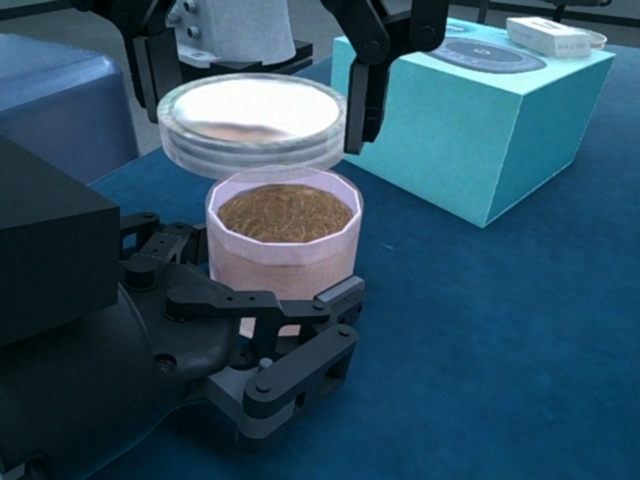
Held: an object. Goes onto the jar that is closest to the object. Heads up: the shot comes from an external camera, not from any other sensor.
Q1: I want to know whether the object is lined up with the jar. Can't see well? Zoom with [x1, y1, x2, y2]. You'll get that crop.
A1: [90, 0, 450, 360]
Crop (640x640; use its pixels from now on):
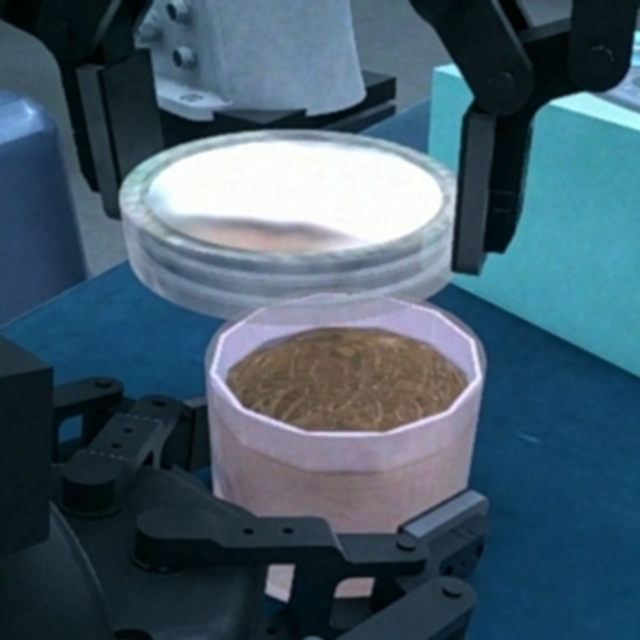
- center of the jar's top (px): (351, 356)
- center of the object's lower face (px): (299, 241)
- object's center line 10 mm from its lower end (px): (298, 204)
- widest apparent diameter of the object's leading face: 334 px
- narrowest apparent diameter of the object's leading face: 145 px
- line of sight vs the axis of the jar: 58 degrees
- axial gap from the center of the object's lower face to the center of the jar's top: 34.2 mm
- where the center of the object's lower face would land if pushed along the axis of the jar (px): (303, 356)
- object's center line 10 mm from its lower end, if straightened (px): (298, 203)
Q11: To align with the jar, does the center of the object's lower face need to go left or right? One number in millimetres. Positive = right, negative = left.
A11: 13.3
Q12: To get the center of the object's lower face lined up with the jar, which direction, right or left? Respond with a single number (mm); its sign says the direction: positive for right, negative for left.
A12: 13.3
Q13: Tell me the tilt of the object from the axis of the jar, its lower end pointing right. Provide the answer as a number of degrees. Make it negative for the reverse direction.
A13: 0
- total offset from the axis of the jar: 13.3 mm
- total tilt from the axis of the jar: 1 degree
